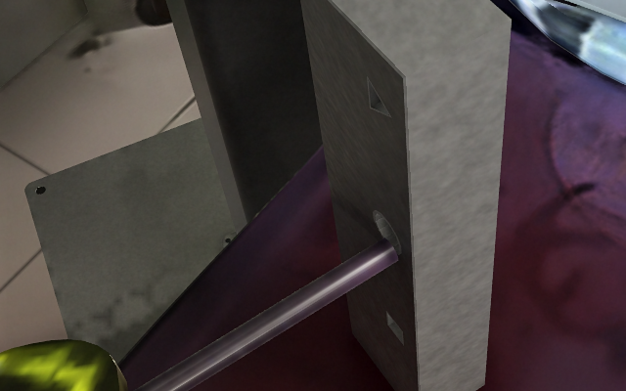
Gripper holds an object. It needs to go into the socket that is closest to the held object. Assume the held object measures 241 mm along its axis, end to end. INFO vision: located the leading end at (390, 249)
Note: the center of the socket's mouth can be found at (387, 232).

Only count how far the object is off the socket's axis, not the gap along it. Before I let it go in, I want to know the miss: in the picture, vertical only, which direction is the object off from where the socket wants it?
Down

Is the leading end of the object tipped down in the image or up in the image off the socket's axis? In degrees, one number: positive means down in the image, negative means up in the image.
-3

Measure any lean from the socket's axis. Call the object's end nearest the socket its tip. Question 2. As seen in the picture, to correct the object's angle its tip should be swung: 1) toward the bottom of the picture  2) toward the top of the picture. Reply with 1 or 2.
1

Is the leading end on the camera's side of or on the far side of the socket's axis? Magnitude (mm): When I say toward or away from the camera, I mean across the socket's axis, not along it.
1 mm to the far side
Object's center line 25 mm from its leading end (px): (319, 295)
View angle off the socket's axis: 74°
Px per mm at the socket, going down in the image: 3.5
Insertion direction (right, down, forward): [0.85, -0.48, 0.24]
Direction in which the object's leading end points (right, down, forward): [0.82, -0.52, 0.23]
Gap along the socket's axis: 1 mm
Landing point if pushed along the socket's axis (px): (394, 247)
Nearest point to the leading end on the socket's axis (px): (383, 234)
